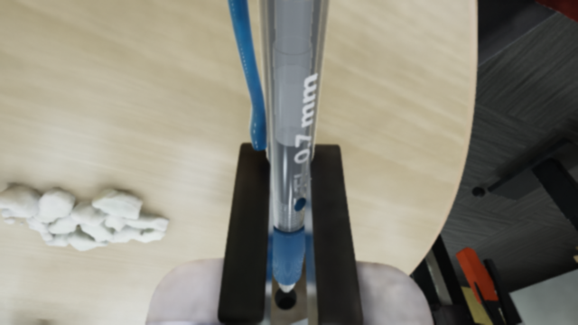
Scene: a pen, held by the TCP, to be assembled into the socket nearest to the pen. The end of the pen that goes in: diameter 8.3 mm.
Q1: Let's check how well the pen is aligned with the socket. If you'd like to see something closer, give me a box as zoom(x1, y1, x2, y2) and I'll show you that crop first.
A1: zoom(240, 225, 340, 325)
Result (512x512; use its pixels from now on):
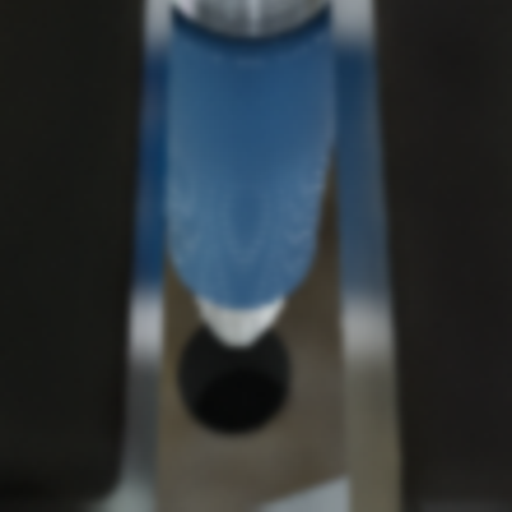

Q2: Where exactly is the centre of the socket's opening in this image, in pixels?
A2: (234, 373)

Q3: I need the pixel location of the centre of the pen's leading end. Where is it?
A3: (238, 323)

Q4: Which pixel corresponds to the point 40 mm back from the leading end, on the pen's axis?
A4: (240, 102)

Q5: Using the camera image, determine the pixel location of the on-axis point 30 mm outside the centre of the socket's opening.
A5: (207, 229)

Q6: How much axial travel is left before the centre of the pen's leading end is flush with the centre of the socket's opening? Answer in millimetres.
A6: 2.6 mm

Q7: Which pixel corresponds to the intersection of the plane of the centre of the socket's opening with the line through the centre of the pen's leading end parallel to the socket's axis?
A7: (240, 334)

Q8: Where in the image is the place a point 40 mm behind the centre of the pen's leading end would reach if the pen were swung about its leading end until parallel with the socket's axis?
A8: (201, 102)

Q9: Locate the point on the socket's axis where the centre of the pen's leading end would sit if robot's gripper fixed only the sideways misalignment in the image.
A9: (232, 363)

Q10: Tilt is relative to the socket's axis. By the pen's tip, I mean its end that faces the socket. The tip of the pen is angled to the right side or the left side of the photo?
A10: It is angled to the left side.

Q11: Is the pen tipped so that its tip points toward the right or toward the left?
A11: Its tip points toward the left.

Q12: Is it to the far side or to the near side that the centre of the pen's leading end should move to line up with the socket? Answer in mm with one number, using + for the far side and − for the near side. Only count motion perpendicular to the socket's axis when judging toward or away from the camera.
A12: -3.0

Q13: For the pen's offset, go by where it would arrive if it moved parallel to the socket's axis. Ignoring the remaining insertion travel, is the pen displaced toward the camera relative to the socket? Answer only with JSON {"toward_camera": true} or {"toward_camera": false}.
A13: {"toward_camera": false}
